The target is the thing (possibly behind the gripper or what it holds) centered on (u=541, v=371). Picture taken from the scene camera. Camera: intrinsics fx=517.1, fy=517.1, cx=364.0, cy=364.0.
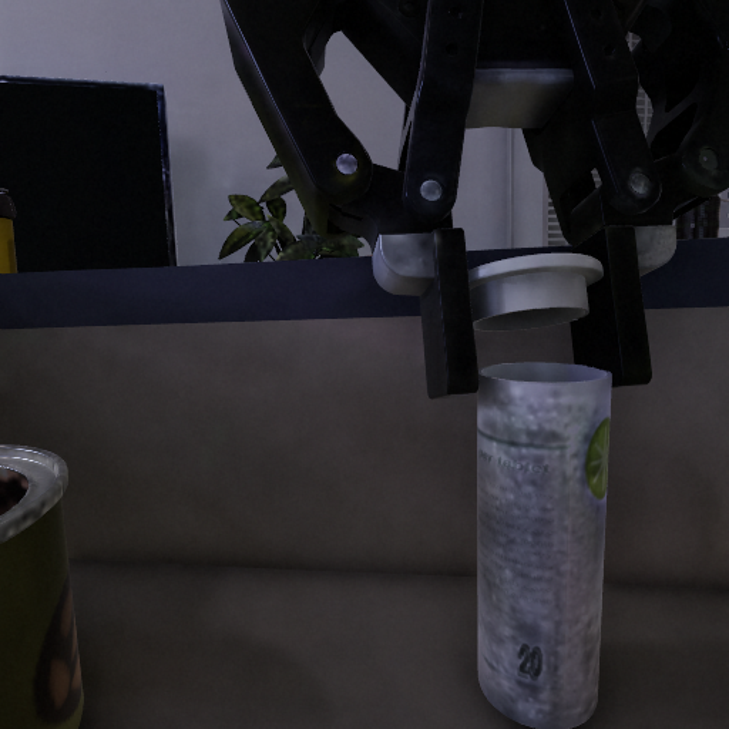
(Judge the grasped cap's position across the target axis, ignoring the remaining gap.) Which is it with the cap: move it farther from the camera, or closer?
Move it closer to the camera, 3.3 mm.
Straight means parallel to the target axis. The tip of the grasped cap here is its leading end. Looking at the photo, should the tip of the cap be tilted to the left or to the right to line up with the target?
To the left.
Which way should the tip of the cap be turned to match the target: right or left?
Left
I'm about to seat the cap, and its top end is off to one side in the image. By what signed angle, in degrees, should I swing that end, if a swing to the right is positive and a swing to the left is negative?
7°
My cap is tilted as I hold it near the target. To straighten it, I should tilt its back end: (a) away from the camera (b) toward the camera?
b
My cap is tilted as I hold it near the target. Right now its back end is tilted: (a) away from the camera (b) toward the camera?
a
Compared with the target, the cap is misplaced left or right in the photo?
Left
